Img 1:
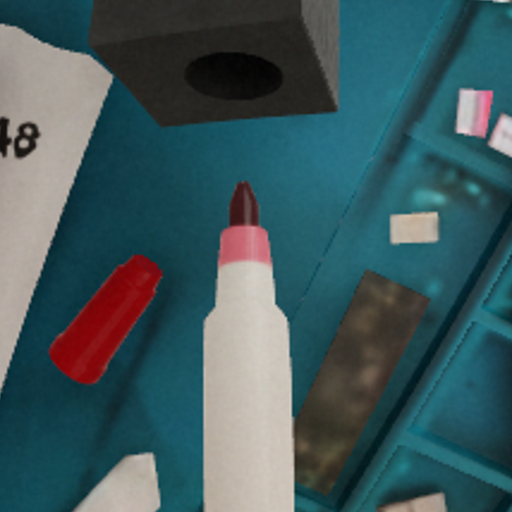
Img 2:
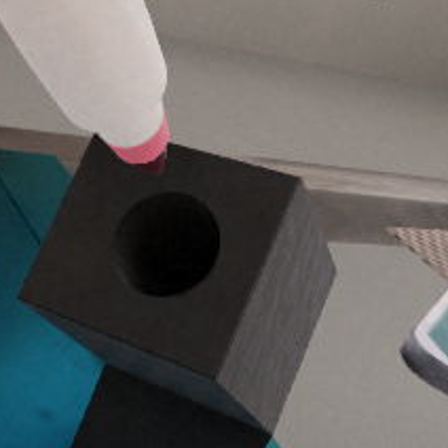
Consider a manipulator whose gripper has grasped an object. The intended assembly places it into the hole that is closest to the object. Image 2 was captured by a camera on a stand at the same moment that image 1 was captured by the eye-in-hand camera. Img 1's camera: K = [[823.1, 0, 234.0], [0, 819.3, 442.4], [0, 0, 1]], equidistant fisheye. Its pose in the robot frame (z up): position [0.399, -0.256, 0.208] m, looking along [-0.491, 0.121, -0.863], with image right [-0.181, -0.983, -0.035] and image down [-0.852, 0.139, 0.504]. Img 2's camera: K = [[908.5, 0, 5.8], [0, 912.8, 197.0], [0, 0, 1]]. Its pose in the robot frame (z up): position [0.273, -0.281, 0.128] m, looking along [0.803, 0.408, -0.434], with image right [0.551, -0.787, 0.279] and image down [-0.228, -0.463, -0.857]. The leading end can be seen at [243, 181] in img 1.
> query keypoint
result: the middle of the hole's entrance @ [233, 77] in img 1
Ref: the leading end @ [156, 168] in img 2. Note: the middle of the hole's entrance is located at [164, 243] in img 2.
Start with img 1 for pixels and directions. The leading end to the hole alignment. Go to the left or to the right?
left

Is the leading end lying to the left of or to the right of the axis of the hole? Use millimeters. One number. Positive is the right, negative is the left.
+2

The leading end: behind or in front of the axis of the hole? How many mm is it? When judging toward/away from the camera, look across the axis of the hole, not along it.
5 mm in front

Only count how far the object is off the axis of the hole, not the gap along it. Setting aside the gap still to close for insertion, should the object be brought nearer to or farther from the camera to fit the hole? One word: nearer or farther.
farther

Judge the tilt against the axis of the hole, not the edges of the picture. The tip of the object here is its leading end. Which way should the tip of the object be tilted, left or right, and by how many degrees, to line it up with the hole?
Right, 4 degrees

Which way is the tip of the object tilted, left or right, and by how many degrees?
Left, 4 degrees

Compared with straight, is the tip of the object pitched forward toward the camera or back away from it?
The tip is pitched back away from the camera.

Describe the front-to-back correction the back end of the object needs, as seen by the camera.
Leaning away from the camera
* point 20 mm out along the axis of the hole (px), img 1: [227, 188]
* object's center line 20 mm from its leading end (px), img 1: [245, 309]
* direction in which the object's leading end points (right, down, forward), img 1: [-0.02, -0.99, 0.11]
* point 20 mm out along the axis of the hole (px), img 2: [120, 188]
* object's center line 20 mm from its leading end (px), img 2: [115, 90]
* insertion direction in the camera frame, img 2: [0.42, 0.39, 0.82]
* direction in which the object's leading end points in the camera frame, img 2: [0.36, 0.38, 0.85]
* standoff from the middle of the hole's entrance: 20 mm
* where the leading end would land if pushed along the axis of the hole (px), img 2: [197, 227]
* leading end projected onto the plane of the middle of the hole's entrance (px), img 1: [248, 64]
